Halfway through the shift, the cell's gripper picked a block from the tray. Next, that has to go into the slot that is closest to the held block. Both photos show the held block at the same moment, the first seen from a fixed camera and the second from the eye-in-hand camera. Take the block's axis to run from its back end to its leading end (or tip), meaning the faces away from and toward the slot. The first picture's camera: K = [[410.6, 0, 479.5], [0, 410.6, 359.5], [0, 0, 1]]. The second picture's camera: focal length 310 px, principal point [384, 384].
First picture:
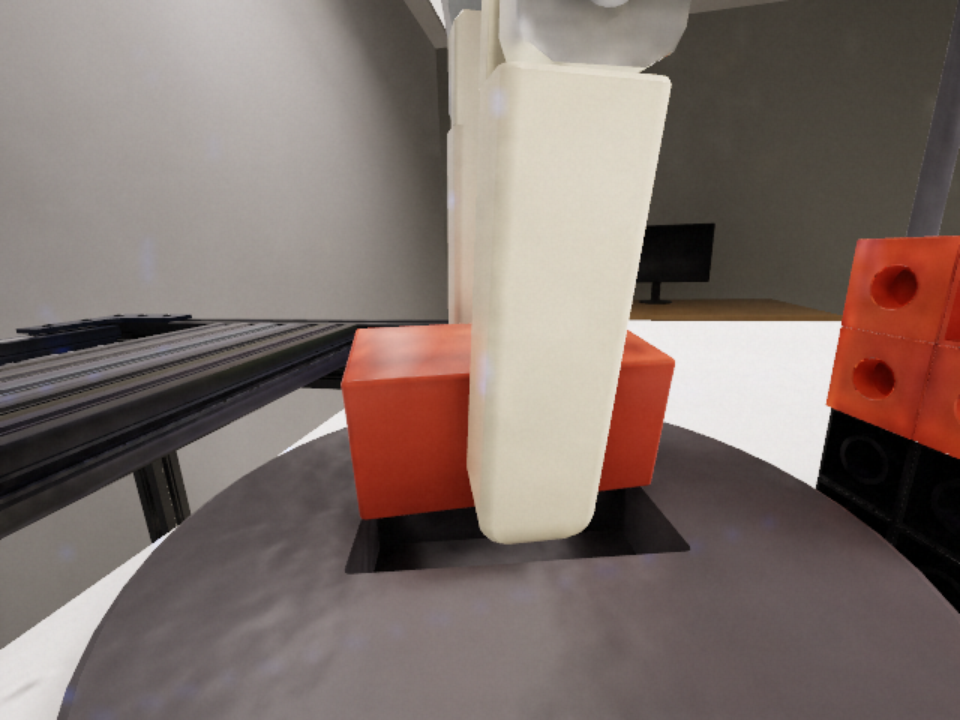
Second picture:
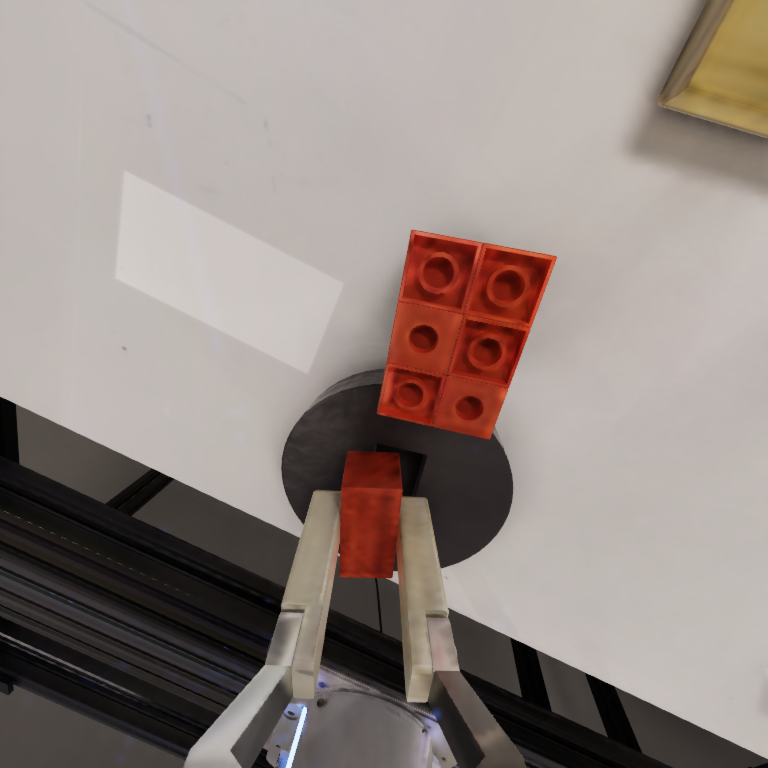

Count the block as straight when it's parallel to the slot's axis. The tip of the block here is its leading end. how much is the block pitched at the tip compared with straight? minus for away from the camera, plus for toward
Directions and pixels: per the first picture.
-9°
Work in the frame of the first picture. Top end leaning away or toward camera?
toward
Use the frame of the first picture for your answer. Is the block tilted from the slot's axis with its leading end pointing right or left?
Left
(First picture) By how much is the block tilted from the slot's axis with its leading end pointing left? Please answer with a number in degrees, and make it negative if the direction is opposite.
2
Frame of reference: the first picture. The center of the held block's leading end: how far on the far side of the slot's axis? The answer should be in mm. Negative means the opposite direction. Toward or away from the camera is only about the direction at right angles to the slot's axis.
11.2
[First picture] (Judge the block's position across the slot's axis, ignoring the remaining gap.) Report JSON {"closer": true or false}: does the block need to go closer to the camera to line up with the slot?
{"closer": true}
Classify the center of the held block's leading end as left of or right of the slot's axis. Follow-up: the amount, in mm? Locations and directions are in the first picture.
Left, 2.3 mm
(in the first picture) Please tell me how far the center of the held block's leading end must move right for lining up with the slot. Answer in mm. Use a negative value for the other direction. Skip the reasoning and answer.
2.3
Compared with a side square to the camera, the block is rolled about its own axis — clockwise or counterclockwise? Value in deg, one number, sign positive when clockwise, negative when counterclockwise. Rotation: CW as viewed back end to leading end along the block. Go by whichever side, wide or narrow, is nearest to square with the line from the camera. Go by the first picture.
-13
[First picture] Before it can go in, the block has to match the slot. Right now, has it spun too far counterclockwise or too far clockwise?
counterclockwise
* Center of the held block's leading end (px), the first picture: [498, 460]
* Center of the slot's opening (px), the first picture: [510, 511]
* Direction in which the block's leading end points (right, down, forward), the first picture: [0.00, 0.92, 0.39]
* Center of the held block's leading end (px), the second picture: [370, 494]
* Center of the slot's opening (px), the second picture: [391, 491]
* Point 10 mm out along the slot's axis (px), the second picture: [389, 503]
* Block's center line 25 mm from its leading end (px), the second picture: [369, 530]
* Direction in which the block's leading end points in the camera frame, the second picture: [-0.01, -0.38, 0.92]
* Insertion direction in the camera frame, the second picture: [0.14, -0.38, 0.92]
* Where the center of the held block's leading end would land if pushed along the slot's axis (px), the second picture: [372, 488]
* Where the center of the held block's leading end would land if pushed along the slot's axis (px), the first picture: [499, 482]
